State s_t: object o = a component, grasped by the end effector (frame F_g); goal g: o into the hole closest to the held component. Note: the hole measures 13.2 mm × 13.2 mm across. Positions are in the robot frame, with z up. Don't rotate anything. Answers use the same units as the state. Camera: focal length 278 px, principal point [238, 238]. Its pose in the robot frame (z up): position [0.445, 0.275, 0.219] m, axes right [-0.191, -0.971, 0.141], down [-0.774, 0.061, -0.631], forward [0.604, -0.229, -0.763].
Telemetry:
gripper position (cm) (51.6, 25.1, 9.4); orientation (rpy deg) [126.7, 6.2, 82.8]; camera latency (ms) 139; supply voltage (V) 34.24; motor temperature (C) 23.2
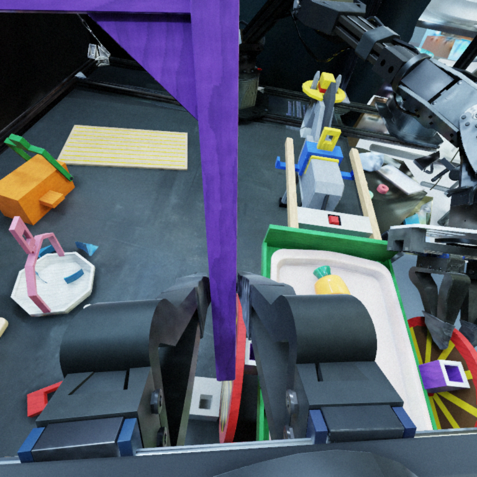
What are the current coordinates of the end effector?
(51.6, 25.1, 9.4)

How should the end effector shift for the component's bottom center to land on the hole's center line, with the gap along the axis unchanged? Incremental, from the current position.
(0.7, 0.6, 0.0)

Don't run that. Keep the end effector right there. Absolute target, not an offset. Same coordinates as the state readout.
(51.6, 25.1, 9.4)
